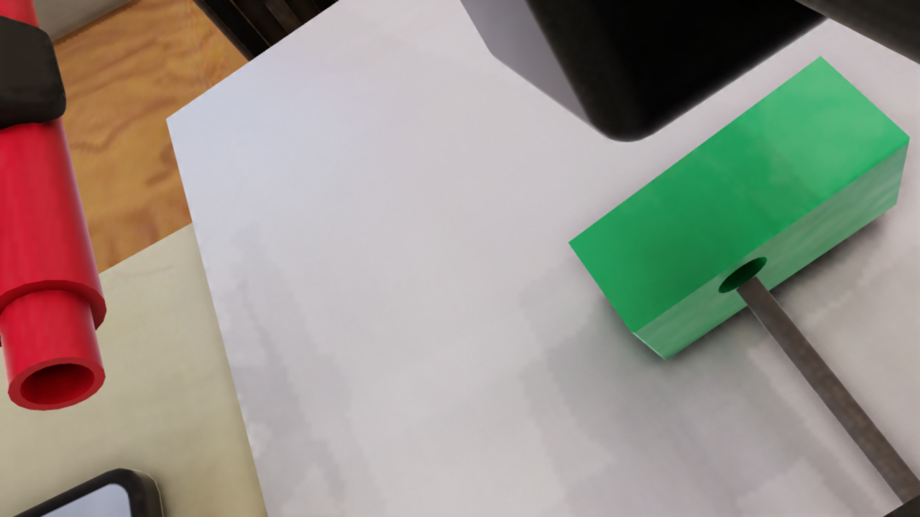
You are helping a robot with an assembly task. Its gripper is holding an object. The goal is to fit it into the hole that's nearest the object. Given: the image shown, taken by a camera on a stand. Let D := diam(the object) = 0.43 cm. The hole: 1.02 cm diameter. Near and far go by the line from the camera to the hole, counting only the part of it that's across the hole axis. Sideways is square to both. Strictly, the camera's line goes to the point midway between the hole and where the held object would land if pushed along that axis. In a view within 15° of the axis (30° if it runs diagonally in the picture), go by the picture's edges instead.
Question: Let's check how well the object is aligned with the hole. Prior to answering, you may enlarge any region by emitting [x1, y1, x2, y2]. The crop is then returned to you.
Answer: [650, 240, 870, 460]
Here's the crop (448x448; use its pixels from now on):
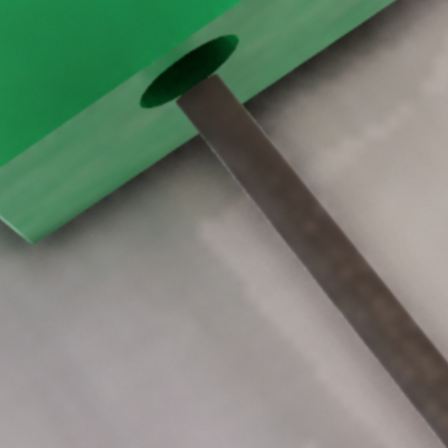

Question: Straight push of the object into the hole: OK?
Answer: Not yet. Swing the object's back end 8° nearer to the camera, pivoting on its leading end. Then slide it straight in.

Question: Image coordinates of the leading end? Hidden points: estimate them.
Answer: (196, 88)

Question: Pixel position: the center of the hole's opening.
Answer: (189, 72)

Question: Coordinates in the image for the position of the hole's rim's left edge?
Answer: (140, 106)

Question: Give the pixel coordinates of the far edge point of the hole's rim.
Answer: (198, 84)

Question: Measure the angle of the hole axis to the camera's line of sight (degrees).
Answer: 74°

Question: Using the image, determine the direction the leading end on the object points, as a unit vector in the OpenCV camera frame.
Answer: [-0.50, -0.79, 0.35]

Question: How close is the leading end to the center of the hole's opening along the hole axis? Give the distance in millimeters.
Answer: 1.4 mm

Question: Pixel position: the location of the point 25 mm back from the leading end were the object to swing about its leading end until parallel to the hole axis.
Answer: (392, 324)

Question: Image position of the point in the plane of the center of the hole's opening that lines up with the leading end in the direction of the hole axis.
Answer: (186, 76)
